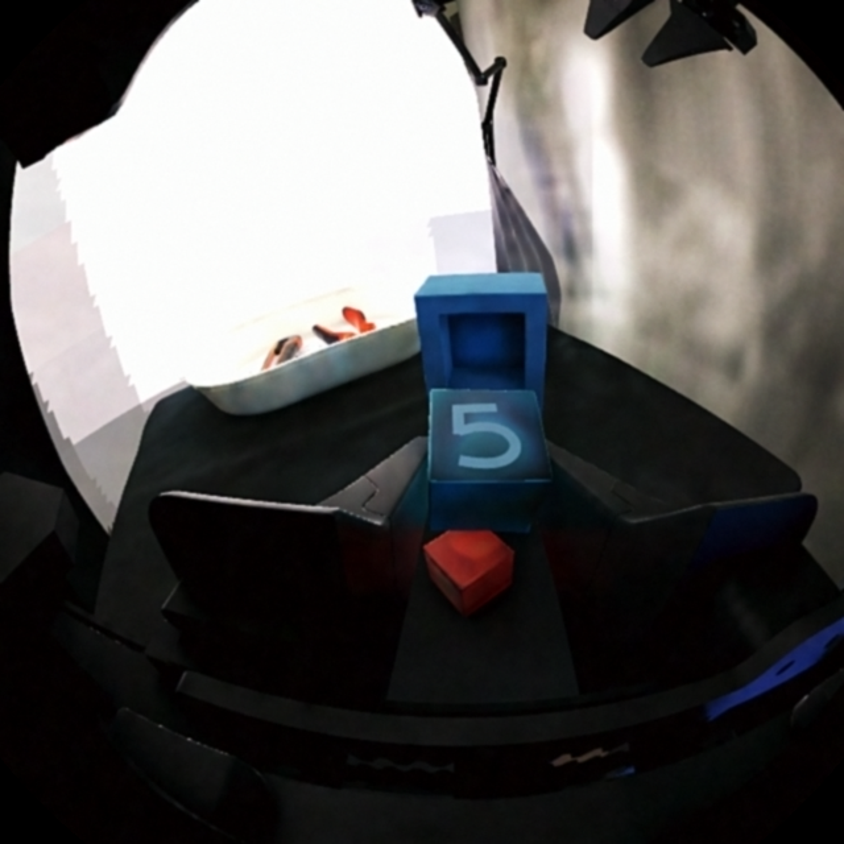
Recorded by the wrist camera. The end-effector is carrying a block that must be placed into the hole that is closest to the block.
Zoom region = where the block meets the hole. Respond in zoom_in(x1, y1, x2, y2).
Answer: zoom_in(310, 250, 630, 570)
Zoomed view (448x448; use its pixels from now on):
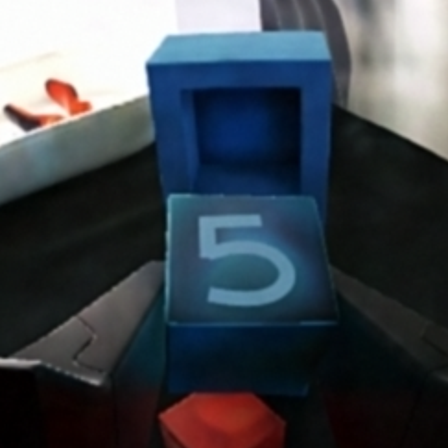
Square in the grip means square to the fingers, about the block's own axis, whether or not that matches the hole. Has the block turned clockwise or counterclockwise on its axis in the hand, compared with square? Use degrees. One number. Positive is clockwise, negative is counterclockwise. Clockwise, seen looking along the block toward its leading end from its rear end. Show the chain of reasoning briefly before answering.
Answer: Across its leading end, its midline runs from (168,240) to (301,242)
Square in the fingers, that would run from (168,241) to (301,241)
So it's rolled about 1° clockwise
Answer: 1
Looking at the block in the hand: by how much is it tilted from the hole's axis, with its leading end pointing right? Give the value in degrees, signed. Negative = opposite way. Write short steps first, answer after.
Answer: Leading end at (236,241)
20 mm back along its center line: (241,319)
If it were straight, that would be at (226,303)
The difference has a component of 18.6 px right
At about 5.09 px/mm, that's 18.6 / 5.09 = 3.7 mm
Its rear end leans asin(3.7 / 20) = 11° that way, so its leading end points left
Answer: -11
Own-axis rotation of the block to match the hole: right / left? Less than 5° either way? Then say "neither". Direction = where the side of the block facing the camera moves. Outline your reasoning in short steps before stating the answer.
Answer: Across its leading end, its midline runs from (168,240) to (301,242)
Matched to the hole, that would run from (169,246) to (302,236)
So it's rolled about 8° right
Answer: left
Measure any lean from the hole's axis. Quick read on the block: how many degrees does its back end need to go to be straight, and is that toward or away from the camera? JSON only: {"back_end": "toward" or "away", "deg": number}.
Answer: {"back_end": "toward", "deg": 13}
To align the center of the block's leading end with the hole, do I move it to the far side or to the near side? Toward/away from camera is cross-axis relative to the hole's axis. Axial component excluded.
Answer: near side
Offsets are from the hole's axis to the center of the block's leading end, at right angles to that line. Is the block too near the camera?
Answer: No
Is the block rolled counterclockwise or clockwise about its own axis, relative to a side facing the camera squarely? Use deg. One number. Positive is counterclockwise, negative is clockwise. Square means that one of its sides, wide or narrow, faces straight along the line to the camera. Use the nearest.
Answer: -9
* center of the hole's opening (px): (243,143)
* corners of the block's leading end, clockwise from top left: (168,193), (314,195), (289,280), (168,279)
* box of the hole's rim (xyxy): [179, 87, 303, 194]
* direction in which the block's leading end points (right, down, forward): [0.03, -0.77, 0.63]
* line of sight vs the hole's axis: 26°
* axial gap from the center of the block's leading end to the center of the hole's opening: 35.5 mm
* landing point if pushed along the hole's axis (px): (246,165)
